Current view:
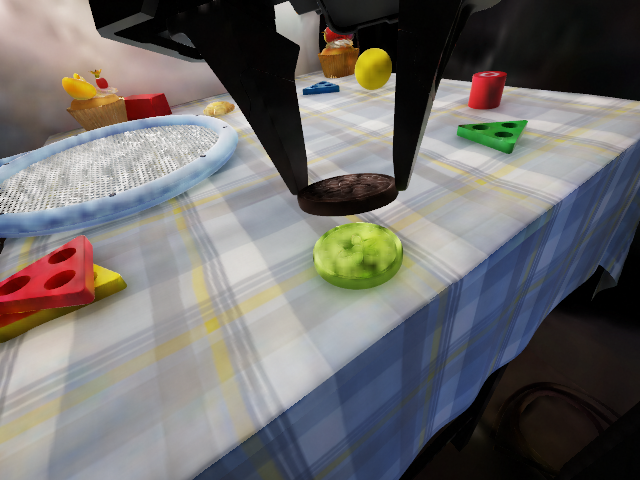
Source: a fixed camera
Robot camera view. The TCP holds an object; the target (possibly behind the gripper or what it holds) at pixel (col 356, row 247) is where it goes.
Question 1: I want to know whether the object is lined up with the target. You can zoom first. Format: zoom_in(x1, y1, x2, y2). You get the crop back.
zoom_in(210, 100, 420, 310)
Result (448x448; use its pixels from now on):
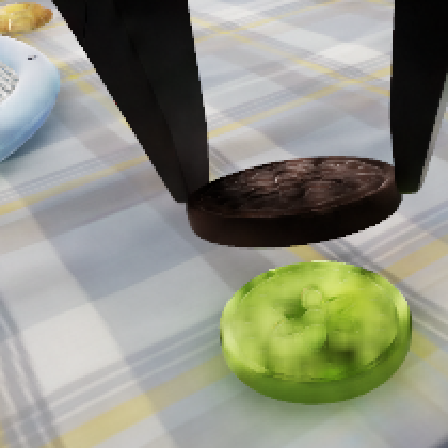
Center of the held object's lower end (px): (293, 212)
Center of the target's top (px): (313, 314)
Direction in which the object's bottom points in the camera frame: [0.17, 0.89, 0.43]
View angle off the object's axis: 71 deg

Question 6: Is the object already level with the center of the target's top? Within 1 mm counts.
No
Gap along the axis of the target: 25.8 mm

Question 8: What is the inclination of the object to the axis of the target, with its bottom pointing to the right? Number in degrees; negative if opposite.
+4

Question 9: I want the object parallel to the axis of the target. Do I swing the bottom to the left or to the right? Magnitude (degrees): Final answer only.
4 deg left

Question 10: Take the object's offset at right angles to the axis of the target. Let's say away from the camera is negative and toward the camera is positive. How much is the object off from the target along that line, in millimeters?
-2.2 mm

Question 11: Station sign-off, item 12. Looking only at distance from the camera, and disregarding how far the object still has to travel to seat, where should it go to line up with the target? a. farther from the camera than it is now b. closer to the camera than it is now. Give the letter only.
b

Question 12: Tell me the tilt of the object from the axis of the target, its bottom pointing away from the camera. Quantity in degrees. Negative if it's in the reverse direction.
-12

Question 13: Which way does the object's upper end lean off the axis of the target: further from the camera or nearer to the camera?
Further
